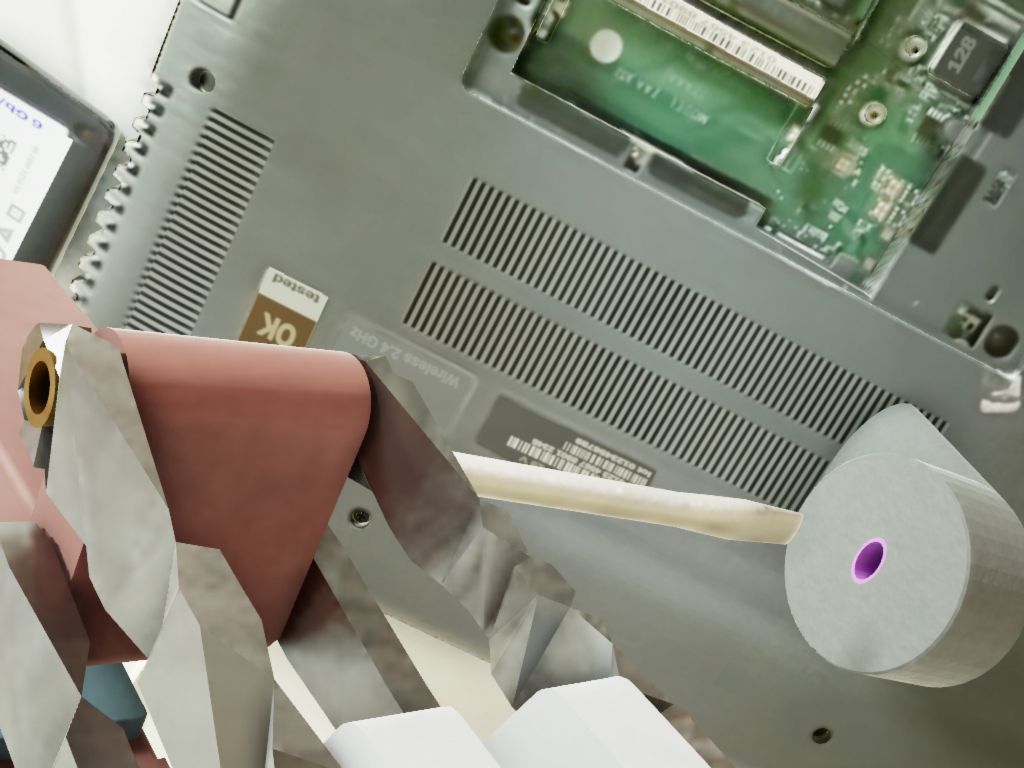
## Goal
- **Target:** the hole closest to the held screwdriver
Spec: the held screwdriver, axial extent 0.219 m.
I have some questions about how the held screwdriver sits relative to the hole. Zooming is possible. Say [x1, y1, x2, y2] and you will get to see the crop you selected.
[700, 430, 970, 700]
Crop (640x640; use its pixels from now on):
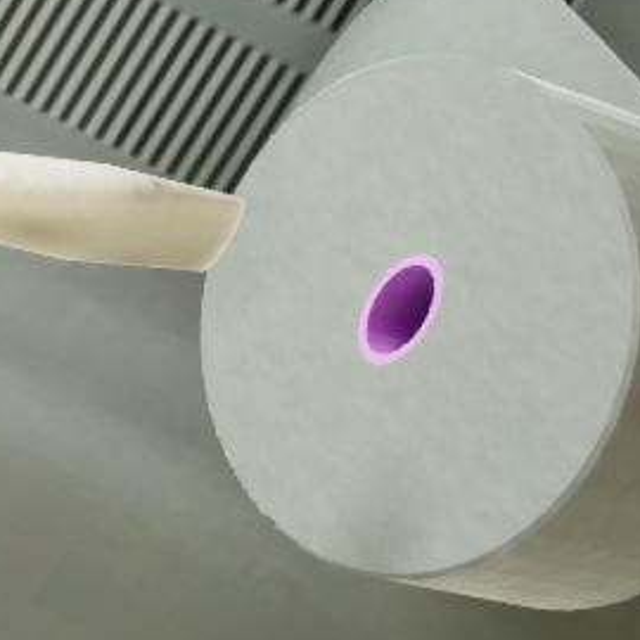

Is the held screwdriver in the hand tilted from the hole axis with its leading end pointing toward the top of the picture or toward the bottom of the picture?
Up

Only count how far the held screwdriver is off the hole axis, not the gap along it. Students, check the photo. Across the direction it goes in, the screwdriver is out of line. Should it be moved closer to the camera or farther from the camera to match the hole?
Farther

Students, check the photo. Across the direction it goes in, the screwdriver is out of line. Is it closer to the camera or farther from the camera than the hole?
Closer
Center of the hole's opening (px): (399, 309)
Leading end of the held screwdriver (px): (223, 234)
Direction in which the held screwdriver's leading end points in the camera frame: [0.82, 0.17, 0.54]
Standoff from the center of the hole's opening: 28 mm
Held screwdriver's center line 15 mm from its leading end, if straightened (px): (101, 200)
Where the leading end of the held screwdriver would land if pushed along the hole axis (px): (428, 292)
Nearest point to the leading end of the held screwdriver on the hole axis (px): (194, 252)
